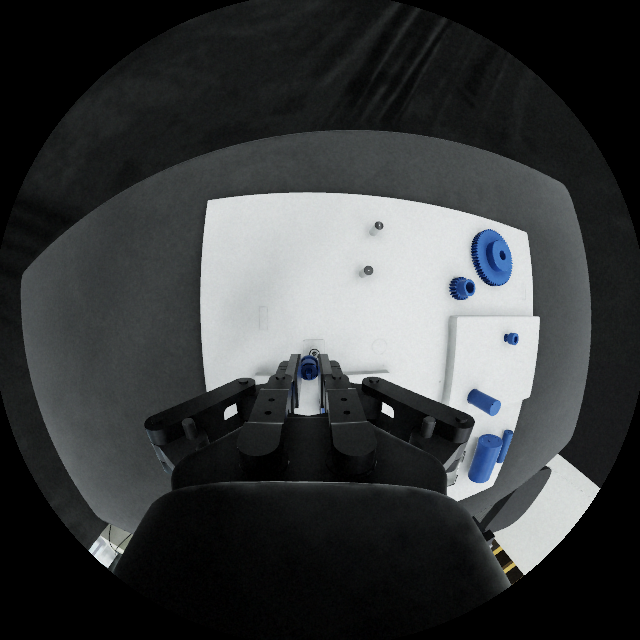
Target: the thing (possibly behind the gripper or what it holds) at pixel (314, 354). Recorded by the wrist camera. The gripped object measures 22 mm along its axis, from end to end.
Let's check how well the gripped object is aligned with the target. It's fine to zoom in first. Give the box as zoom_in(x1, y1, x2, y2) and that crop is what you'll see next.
zoom_in(260, 310, 360, 410)
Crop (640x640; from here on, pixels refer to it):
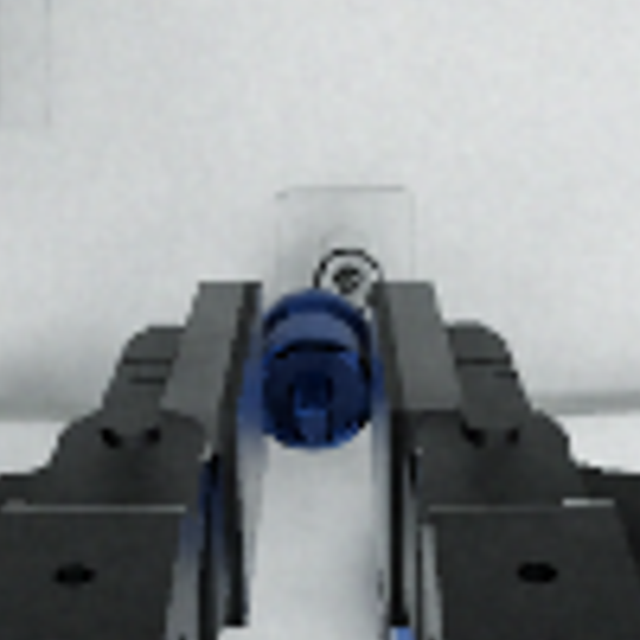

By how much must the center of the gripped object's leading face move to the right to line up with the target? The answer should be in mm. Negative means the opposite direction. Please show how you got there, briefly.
Leading end at (313, 345), target at (348, 282)
Gap along the axis ≈ 8.0 mm
Pushed straight on, it lands at (313, 329)
Its miss has a component of 35.0 px to the left
Scale that way ≈ 8.34 px/mm
Offset = 35.0 / 8.34 = 4.2 mm
Final answer: 4.2

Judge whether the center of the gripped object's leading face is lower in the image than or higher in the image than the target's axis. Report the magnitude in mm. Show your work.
Leading end at (313, 345), target at (348, 282)
Gap along the axis ≈ 8.0 mm
Pushed straight on, it lands at (313, 329)
Its miss has a component of 46.8 px toward the bottom of the picture
Scale that way ≈ 8.11 px/mm
Offset = 46.8 / 8.11 = 5.8 mm
Final answer: 5.8 mm lower

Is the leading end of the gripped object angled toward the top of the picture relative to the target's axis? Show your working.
Leading end at (313, 345)
20 mm back along its center line: (311, 415)
If it were straight, that would be at (314, 393)
The difference has a component of 22.3 px toward the bottom of the picture
At about 9.37 px/mm, that's 22.3 / 9.37 = 2.4 mm
Its back end leans asin(2.4 / 20) = 7° that way, so its leading end points toward the top of the picture
Final answer: yes

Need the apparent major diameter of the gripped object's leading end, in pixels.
125

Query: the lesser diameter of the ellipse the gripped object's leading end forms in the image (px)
115

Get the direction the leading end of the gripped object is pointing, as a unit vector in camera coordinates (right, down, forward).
[-0.03, -0.17, 0.98]

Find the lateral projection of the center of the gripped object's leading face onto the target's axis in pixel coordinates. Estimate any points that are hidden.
(350, 296)
